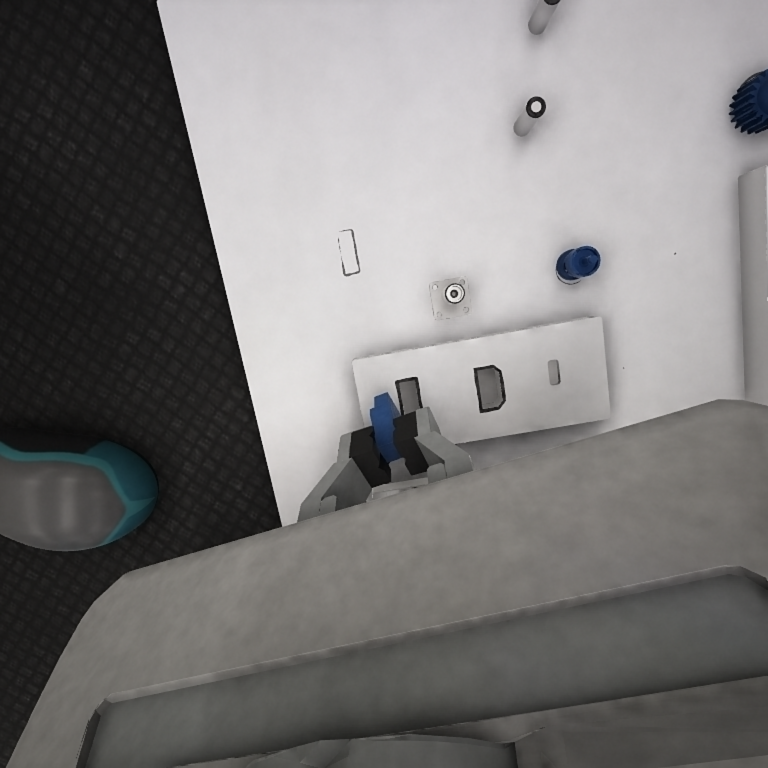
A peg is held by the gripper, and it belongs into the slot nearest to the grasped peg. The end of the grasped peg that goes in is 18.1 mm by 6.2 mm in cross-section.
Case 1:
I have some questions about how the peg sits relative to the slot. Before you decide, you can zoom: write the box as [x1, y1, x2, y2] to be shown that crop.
[310, 350, 440, 480]
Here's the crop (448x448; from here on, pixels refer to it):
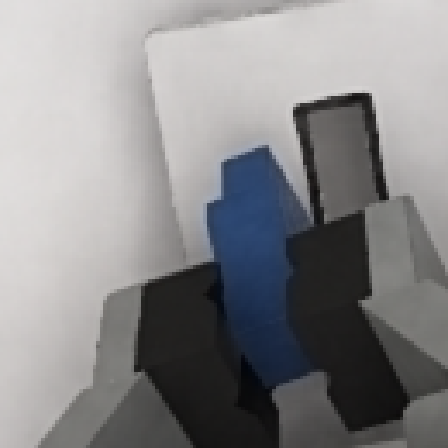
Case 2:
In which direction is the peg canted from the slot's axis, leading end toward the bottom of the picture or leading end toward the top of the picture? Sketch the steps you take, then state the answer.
Leading end at (274, 203)
20 mm back along its center line: (281, 317)
If it were straight, that would be at (272, 245)
The difference has a component of 76.8 px toward the bottom of the picture
At about 8.57 px/mm, that's 76.8 / 8.57 = 9.0 mm
Its back end leans asin(9.0 / 20) = 27° that way, so its leading end points toward the top of the picture
So: up
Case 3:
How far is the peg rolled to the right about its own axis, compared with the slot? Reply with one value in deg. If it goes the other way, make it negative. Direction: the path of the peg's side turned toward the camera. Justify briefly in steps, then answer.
Across its leading end, its midline runs from (251, 212) to (296, 195)
Matched to the slot, that would run from (250, 207) to (298, 200)
So it's rolled about 15° to the left
So: -15
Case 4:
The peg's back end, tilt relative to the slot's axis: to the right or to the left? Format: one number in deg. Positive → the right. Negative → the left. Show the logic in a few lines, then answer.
Leading end at (274, 203)
20 mm back along its center line: (281, 317)
If it were straight, that would be at (272, 245)
The difference has a component of 9.0 px to the right
At about 8.88 px/mm, that's 9.0 / 8.88 = 1.0 mm
Its back end leans asin(1.0 / 20) = 3° that way, so its leading end points to the left
So: +3
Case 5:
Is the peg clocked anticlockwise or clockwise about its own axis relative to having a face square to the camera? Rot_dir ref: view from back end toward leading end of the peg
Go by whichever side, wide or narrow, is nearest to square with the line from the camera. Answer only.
anticlockwise
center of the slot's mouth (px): (345, 177)
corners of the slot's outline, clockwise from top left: (306, 112), (362, 103), (385, 242), (329, 251)
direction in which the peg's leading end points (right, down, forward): [-0.03, -0.60, 0.80]
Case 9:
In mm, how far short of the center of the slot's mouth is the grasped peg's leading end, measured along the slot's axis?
Can't tell exactly from nearly end-on: probably 2 to 21 mm. A look from the side would settle it.
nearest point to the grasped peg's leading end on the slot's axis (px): (349, 198)
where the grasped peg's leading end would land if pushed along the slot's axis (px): (275, 182)
